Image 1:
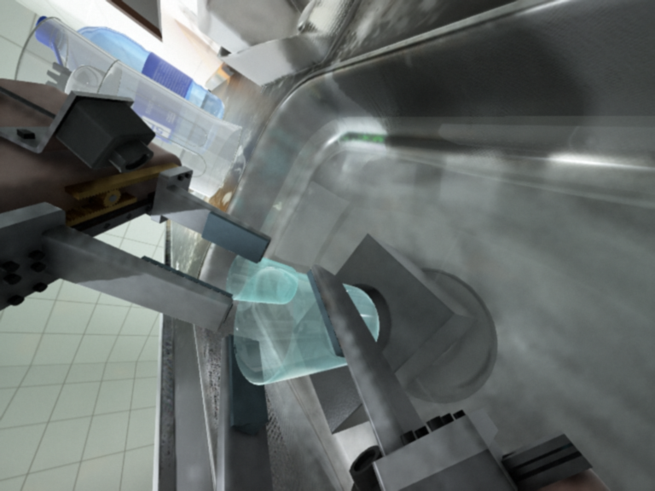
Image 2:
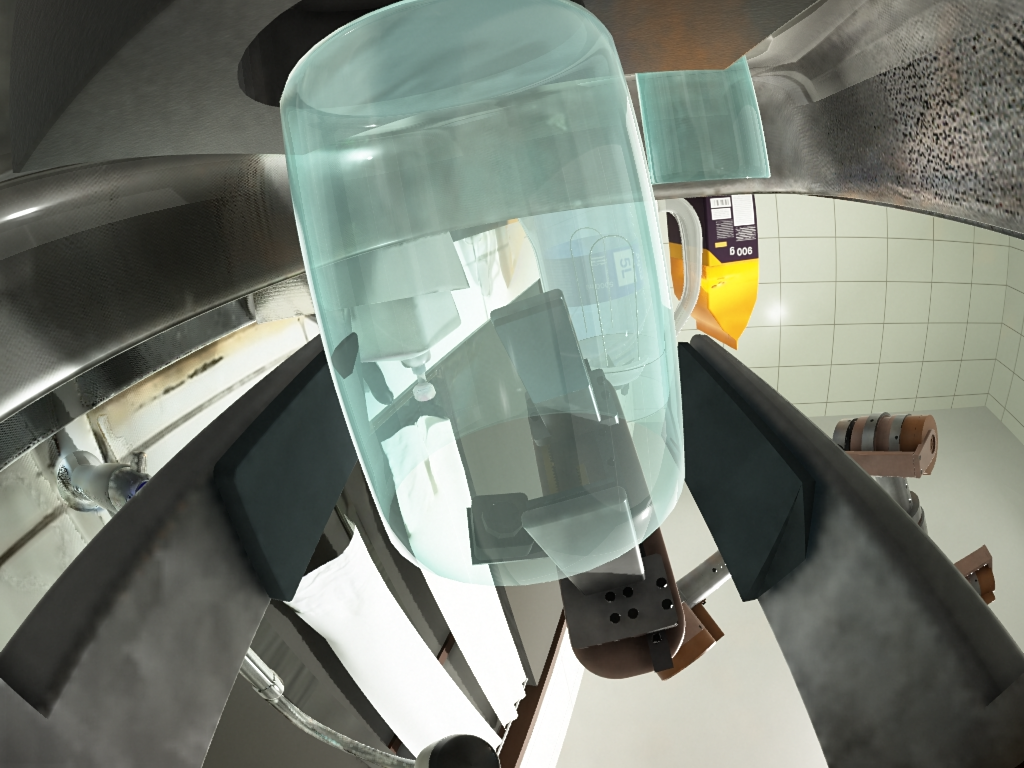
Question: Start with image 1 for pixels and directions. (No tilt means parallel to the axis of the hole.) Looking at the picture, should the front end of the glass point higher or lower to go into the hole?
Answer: lower

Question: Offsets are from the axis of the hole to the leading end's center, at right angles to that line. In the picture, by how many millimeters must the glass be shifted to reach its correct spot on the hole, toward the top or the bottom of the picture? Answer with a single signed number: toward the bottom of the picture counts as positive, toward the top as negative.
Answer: -2 mm

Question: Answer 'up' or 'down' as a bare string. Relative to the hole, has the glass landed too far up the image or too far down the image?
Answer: down

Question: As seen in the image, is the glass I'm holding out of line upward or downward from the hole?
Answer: downward

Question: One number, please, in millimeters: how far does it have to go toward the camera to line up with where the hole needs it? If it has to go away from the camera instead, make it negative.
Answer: +4 mm

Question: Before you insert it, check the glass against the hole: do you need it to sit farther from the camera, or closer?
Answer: Closer
